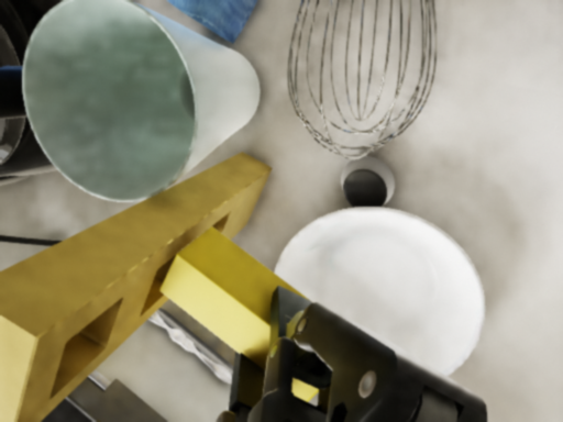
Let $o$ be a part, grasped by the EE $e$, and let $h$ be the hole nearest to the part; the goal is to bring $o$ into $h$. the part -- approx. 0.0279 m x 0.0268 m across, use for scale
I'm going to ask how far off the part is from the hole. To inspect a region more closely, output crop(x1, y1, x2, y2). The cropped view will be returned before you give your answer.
crop(90, 170, 290, 370)
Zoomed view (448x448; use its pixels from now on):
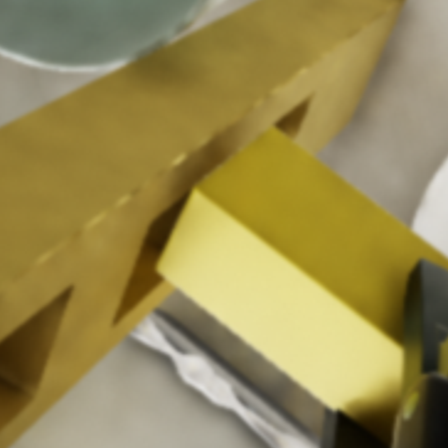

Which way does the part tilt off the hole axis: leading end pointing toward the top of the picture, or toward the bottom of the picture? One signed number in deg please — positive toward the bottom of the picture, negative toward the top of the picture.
-7

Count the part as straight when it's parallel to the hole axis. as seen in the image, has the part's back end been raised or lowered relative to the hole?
it's been lowered.

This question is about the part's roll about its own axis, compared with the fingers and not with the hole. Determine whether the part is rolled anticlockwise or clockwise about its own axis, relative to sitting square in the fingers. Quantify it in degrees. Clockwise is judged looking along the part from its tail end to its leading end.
Anticlockwise, 14°

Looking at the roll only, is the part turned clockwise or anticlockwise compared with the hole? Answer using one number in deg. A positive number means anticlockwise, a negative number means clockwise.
9
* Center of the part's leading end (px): (213, 194)
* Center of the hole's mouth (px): (168, 243)
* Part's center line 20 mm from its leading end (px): (289, 253)
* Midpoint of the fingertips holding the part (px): (419, 349)
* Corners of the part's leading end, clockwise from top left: (193, 184), (272, 121), (230, 203), (152, 270)
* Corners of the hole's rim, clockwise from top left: (150, 221), (223, 163), (183, 262), (109, 330)
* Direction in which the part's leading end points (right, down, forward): [-0.80, -0.59, 0.11]
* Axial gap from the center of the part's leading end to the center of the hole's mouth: 3.5 mm
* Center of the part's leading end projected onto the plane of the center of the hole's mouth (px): (199, 186)
